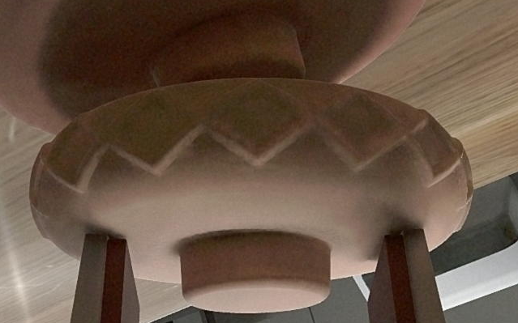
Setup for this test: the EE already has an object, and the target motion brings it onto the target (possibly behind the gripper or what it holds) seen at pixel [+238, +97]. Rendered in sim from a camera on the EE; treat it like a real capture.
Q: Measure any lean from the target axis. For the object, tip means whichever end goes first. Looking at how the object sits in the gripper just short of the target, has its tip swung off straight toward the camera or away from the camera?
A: Its tip has swung 2° away from the camera.
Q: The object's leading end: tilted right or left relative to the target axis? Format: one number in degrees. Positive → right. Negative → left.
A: +15
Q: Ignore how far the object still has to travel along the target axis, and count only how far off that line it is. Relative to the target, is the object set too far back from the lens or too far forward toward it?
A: Too far back from the lens, 6.9 mm.
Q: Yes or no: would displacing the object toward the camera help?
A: Yes
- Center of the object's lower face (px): x=253, y=158
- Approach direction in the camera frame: [-0.30, -0.93, 0.23]
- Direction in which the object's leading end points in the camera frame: [-0.04, -0.97, 0.26]
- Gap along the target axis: 0.0092 m
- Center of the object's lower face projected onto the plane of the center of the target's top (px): x=239, y=113
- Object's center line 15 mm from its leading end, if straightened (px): x=277, y=234
